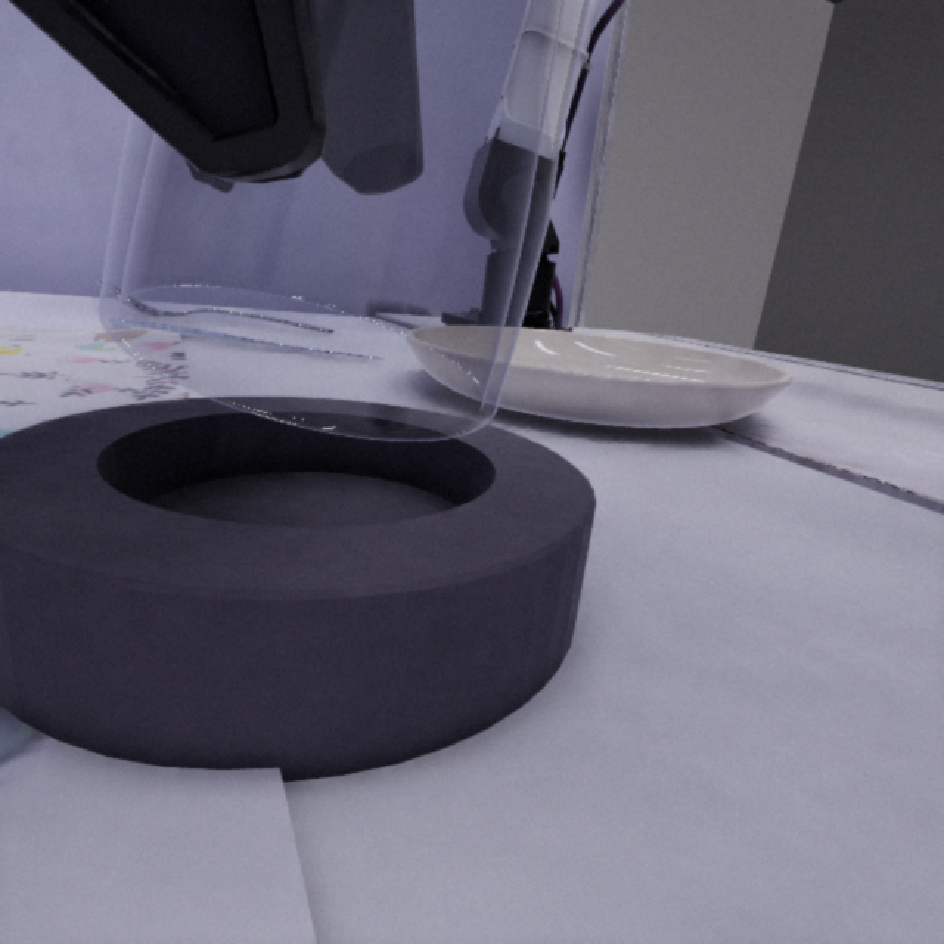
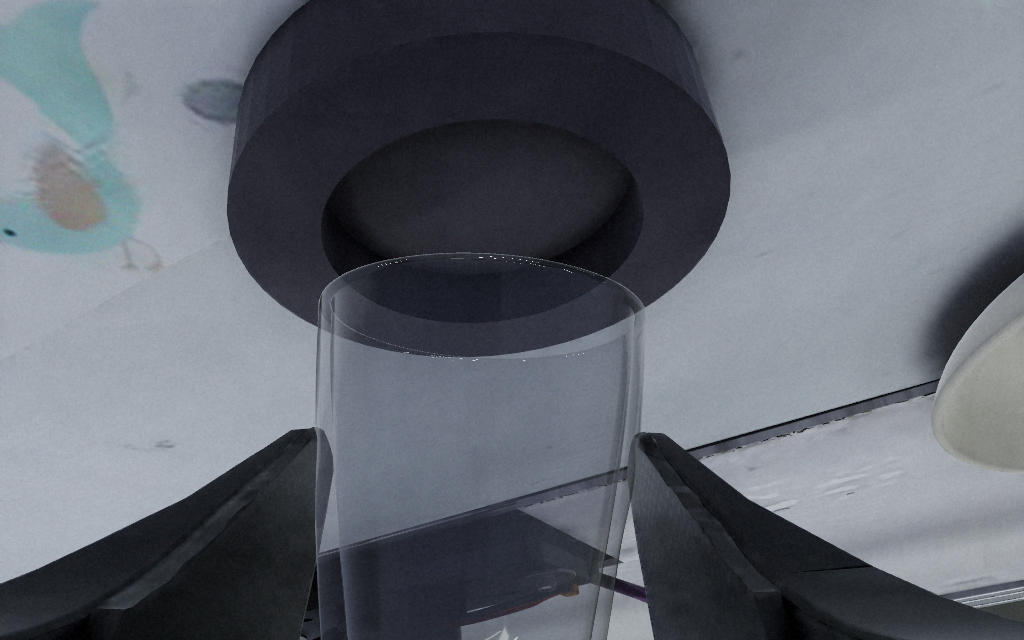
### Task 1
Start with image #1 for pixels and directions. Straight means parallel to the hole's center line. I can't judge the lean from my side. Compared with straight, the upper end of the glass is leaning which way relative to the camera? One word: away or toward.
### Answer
toward

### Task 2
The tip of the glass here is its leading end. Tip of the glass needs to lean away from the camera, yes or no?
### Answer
No

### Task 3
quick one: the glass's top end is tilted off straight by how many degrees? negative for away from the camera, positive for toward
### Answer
+11°

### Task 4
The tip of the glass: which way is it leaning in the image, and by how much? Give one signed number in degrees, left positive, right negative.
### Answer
10°

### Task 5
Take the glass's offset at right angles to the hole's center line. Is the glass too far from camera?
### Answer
No

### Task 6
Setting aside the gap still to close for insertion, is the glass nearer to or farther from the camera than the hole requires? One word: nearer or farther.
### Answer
nearer

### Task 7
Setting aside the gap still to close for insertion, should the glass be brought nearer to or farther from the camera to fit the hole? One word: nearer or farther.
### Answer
farther
